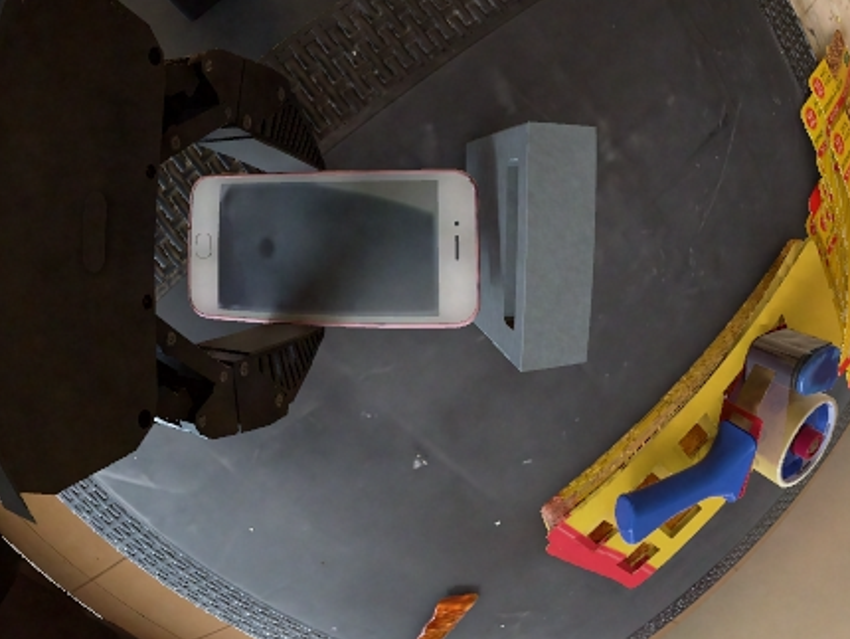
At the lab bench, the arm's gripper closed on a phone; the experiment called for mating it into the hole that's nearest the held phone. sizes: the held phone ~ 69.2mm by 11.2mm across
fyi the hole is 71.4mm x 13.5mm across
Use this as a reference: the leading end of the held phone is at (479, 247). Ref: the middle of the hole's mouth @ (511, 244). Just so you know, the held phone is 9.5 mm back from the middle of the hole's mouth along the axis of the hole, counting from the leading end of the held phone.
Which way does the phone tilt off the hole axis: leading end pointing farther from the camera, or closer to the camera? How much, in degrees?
12.0° closer
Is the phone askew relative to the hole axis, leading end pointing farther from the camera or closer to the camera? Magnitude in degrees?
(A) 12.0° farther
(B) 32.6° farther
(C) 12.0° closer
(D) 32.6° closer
C
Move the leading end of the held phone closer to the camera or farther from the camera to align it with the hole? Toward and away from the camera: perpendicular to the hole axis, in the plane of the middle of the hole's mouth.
Closer
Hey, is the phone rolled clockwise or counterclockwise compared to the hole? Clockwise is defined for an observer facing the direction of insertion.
Counterclockwise
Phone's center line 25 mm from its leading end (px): (422, 248)
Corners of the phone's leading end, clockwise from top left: (479, 180), (481, 314), (479, 311), (477, 185)
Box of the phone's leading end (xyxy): [477, 180, 481, 314]
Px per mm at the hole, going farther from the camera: 0.9
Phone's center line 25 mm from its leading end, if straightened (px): (423, 249)
